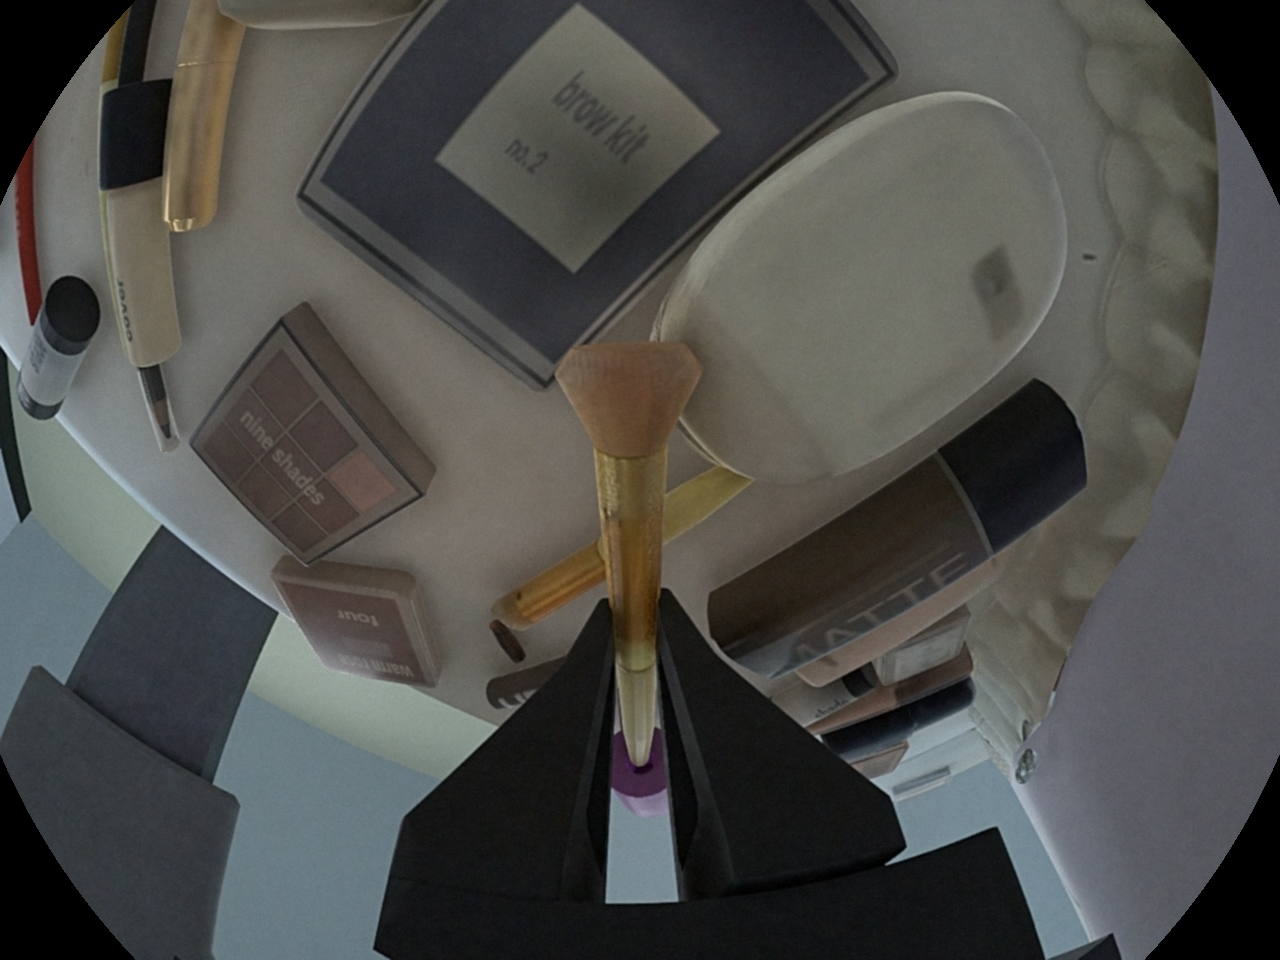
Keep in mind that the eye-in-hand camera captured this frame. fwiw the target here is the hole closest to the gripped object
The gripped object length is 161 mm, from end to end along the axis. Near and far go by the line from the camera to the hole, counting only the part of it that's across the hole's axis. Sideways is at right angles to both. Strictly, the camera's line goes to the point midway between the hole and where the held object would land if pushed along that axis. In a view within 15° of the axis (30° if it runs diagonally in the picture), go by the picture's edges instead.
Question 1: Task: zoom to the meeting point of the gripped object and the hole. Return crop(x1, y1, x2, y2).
crop(590, 690, 690, 790)
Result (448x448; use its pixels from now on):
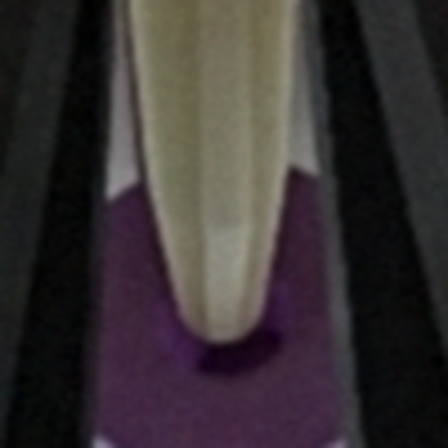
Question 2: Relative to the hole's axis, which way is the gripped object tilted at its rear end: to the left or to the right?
right
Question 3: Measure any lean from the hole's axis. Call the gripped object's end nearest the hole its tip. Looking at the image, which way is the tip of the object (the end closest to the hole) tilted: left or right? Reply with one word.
left
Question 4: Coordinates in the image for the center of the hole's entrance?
(223, 313)
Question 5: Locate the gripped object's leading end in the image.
(221, 308)
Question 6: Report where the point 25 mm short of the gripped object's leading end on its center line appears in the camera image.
(212, 203)
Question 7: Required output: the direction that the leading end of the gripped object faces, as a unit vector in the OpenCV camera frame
[0.03, 0.80, 0.59]
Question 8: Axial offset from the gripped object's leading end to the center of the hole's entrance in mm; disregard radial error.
1.8 mm
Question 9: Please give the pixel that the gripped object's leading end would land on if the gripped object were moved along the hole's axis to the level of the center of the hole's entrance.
(223, 314)
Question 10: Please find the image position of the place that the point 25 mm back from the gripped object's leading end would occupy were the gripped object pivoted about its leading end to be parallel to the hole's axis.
(181, 215)
